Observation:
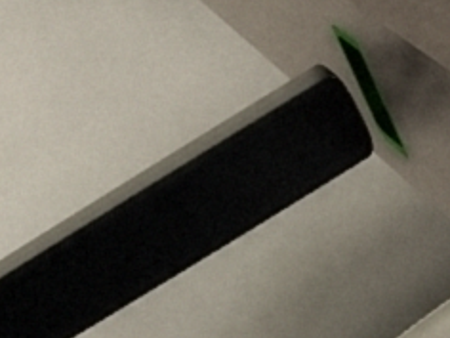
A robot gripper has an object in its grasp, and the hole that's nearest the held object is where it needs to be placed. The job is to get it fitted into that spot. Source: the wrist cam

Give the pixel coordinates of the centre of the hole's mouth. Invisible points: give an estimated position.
(369, 91)
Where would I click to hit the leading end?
(352, 105)
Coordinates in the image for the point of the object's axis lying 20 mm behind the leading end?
(173, 211)
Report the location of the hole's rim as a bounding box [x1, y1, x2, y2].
[335, 33, 403, 149]
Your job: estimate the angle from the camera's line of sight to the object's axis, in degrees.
80
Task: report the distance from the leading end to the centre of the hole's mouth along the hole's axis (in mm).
2.4
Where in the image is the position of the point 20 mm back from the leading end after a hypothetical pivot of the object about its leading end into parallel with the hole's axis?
(173, 210)
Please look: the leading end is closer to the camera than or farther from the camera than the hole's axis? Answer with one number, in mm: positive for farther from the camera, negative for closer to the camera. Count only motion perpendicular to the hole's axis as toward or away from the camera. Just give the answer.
-1.6
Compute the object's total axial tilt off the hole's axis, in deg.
2
